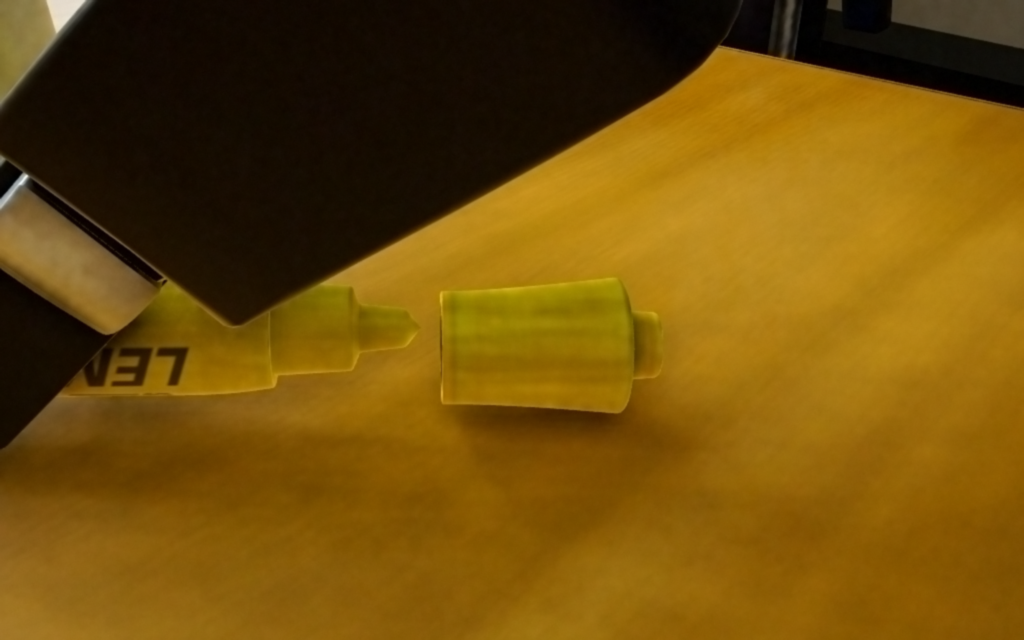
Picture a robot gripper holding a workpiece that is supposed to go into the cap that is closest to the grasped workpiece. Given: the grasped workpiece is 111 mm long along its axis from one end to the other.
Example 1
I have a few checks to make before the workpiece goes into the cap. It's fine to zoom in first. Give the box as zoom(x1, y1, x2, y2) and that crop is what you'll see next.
zoom(160, 190, 500, 530)
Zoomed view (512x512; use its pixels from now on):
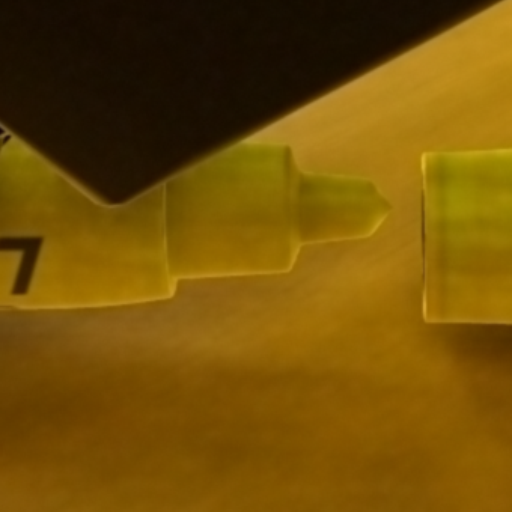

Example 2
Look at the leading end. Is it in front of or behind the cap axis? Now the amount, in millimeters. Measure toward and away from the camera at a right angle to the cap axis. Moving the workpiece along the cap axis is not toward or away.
Hard to tell from this view: somewhere between 21.0 mm in front and 3.0 mm behind. I'd look again from closer, or from another side.

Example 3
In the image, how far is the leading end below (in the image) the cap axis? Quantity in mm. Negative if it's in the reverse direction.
-2.7

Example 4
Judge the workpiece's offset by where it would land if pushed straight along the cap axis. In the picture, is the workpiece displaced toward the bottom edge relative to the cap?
No

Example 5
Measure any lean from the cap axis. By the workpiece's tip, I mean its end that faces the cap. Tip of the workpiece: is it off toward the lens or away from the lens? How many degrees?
Away from the lens, 2°

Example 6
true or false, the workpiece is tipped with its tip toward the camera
false

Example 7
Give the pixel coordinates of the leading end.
(392, 207)

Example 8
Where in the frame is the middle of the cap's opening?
(423, 237)

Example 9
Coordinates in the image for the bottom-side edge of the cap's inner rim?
(424, 306)

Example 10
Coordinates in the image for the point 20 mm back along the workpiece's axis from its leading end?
(162, 208)

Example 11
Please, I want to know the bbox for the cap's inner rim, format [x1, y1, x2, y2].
[422, 168, 425, 306]

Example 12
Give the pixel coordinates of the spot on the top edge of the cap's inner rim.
(423, 168)

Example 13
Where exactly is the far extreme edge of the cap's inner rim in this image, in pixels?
(422, 236)

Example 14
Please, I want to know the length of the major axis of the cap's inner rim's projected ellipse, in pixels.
137

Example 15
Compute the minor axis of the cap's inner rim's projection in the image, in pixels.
3

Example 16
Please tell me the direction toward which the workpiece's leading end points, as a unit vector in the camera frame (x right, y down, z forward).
[0.99, 0.00, 0.12]

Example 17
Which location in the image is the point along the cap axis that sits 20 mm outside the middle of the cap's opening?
(198, 239)

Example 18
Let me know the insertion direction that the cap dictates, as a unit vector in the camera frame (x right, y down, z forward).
[1.00, -0.01, 0.09]

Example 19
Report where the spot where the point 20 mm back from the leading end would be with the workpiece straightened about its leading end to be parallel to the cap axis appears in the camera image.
(163, 209)

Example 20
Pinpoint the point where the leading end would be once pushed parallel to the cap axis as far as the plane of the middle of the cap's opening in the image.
(424, 207)
